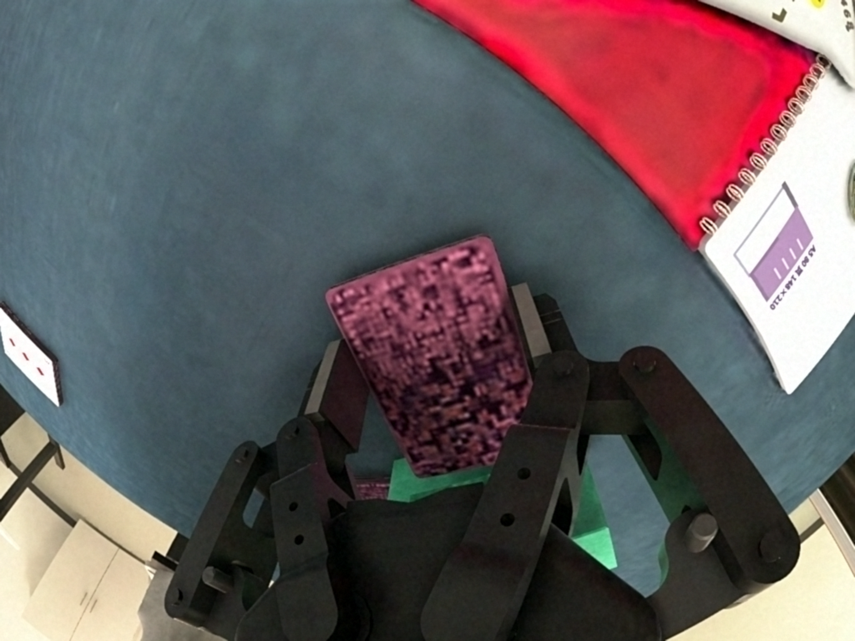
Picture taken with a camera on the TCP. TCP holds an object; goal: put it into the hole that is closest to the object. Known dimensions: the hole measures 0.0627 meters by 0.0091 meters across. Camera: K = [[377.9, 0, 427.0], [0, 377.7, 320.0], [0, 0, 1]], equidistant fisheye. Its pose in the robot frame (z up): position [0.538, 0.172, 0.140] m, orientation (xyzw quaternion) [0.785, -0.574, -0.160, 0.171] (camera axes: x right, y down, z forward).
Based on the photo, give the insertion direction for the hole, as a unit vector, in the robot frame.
[-0.73, -0.68, 0.00]
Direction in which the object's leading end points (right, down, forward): [0.35, 0.88, 0.32]

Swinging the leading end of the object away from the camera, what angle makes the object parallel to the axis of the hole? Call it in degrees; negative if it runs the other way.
+3

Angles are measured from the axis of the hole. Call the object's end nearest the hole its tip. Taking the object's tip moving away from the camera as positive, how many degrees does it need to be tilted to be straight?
3°
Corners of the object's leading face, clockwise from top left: (419, 470), (548, 441), (550, 450), (417, 479)

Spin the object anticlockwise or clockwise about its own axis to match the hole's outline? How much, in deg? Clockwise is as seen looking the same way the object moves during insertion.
Anticlockwise, 1°
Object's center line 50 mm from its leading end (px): (443, 365)
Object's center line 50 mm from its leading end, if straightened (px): (430, 376)
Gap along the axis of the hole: 13 mm

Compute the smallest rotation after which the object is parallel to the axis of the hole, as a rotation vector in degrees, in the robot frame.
[4, -4, 5]

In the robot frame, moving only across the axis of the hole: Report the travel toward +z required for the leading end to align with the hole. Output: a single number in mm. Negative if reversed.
+1

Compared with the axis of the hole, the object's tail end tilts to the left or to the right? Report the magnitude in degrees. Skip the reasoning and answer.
Right, 7°
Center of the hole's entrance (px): (470, 487)
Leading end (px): (482, 462)
